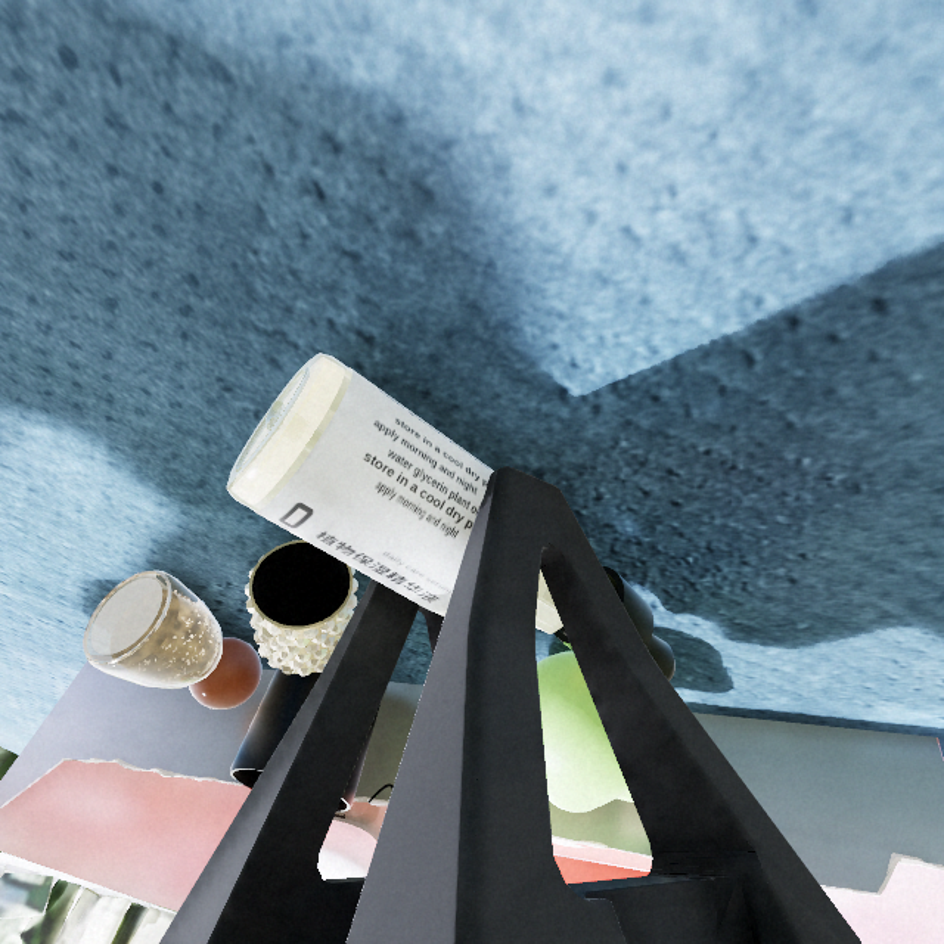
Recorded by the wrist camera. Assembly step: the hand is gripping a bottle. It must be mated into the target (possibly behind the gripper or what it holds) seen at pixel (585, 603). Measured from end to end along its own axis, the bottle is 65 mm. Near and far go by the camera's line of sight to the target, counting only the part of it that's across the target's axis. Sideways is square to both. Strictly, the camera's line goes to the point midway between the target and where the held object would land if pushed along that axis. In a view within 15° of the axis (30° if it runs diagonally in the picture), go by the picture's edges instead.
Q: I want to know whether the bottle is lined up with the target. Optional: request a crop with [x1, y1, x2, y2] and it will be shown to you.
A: [370, 390, 750, 770]
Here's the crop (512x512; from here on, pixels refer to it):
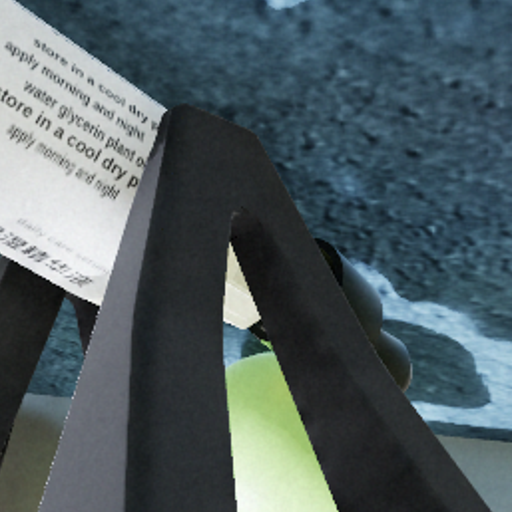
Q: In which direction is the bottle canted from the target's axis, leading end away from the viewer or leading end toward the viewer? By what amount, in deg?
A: 5° toward
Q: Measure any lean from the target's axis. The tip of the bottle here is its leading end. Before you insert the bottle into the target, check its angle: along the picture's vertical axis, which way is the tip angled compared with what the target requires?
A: Up
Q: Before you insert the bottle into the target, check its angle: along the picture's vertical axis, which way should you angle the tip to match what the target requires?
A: Down
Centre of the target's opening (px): (290, 287)
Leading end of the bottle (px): (253, 285)
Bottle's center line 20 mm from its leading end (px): (152, 220)
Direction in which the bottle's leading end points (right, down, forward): [0.75, 0.53, 0.39]
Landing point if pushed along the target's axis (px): (277, 306)
